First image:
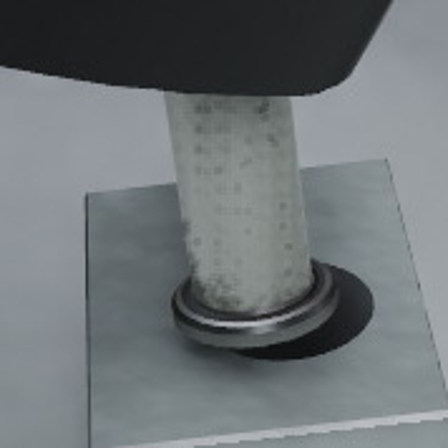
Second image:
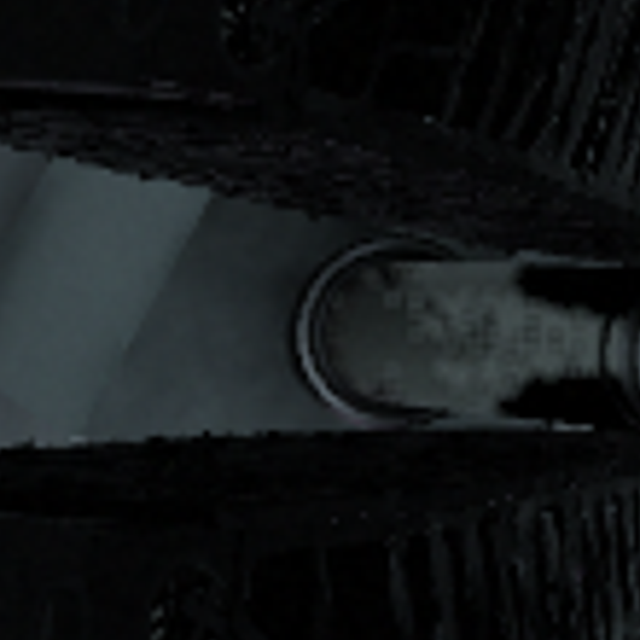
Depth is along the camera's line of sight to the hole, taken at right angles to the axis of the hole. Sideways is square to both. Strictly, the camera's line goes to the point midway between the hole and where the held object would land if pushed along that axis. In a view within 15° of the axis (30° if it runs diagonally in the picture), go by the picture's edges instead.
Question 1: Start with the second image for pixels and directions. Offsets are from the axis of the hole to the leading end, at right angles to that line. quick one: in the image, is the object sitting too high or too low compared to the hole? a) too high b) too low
b

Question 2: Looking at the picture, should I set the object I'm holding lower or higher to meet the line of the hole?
higher

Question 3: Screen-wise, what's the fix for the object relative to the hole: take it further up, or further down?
Take it further up on the screen.

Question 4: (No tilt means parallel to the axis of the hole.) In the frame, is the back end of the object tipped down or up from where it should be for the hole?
up

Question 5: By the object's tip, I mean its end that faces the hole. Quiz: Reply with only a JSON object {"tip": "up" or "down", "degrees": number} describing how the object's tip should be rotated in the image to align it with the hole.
{"tip": "up", "degrees": 6}

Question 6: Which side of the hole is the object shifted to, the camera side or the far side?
The camera side, 2.9 mm.

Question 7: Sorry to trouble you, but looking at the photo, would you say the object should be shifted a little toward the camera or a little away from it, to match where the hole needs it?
away
